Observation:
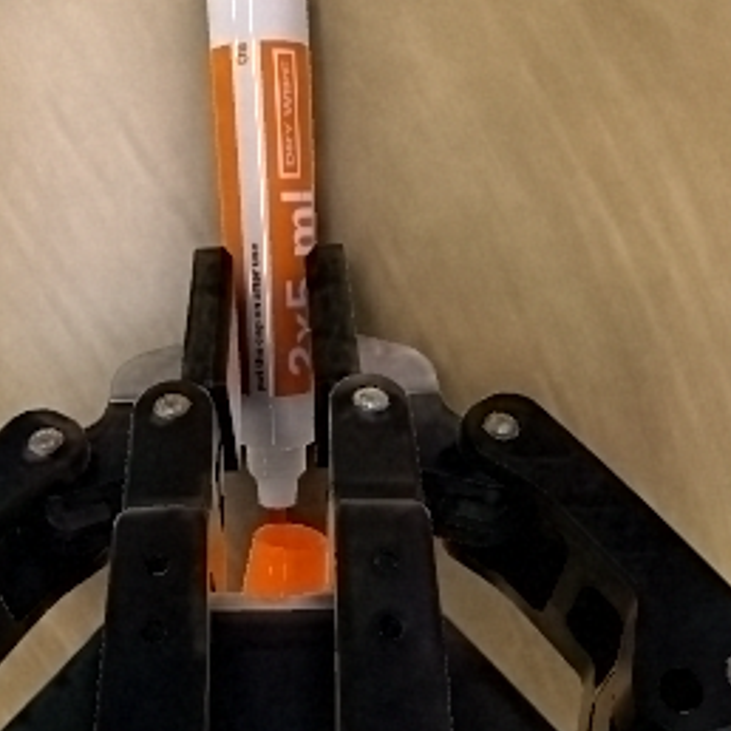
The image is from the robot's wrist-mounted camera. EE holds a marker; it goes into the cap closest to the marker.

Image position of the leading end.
(278, 527)
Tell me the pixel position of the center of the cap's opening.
(290, 536)
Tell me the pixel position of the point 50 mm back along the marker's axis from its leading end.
(271, 279)
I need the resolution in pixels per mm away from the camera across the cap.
1.9
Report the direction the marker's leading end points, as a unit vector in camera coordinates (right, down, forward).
[0.05, 0.96, 0.29]
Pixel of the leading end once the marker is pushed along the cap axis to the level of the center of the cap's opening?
(277, 535)
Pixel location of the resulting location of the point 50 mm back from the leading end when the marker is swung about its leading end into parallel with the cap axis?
(300, 280)
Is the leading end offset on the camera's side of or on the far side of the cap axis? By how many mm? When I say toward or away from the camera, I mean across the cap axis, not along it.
0.0 mm
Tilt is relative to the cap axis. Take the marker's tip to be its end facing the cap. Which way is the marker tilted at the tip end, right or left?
Right
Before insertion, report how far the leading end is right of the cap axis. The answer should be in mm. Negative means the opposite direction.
-2.8
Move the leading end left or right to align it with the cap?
Right
